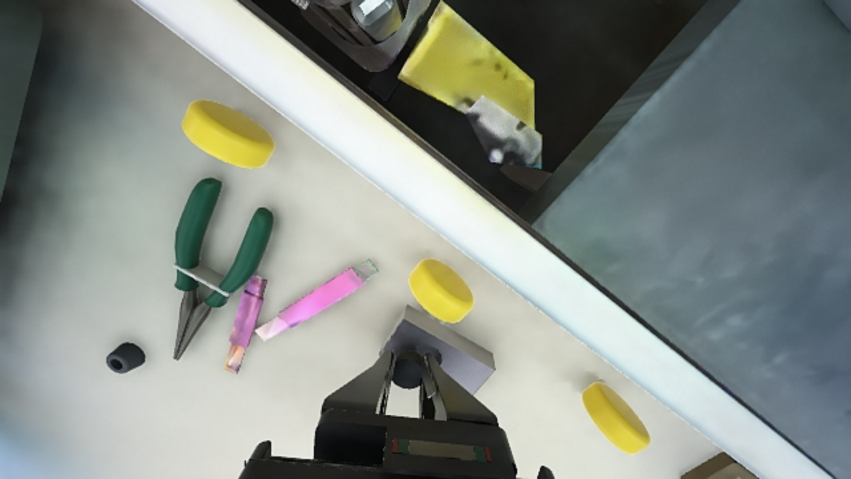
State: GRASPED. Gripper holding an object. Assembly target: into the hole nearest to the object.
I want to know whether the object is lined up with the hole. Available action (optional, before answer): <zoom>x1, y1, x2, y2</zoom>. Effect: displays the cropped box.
<zoom>330, 290, 470, 430</zoom>
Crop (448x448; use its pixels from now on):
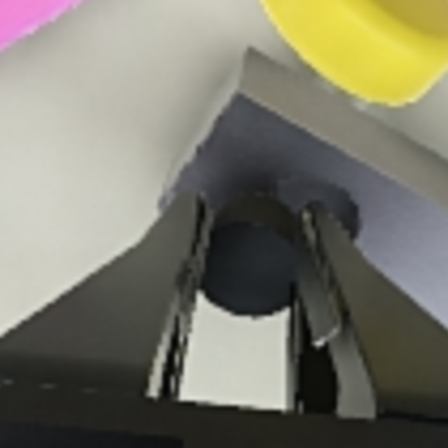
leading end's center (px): (257, 228)
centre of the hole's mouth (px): (307, 220)
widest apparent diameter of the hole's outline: 106 px
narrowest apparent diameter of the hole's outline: 87 px
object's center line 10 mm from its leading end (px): (249, 264)
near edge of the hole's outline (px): (315, 175)
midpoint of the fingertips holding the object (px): (250, 233)
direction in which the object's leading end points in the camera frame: [0.10, -0.30, 0.95]
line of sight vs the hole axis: 40.0 deg
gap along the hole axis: 3 mm
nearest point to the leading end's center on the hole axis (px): (306, 229)
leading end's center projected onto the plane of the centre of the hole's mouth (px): (258, 219)
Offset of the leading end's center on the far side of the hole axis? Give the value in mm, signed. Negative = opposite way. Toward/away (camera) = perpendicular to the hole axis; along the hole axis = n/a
2
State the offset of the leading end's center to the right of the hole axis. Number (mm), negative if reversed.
-10
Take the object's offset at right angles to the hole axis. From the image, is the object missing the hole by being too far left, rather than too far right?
Yes
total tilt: 0.8 deg
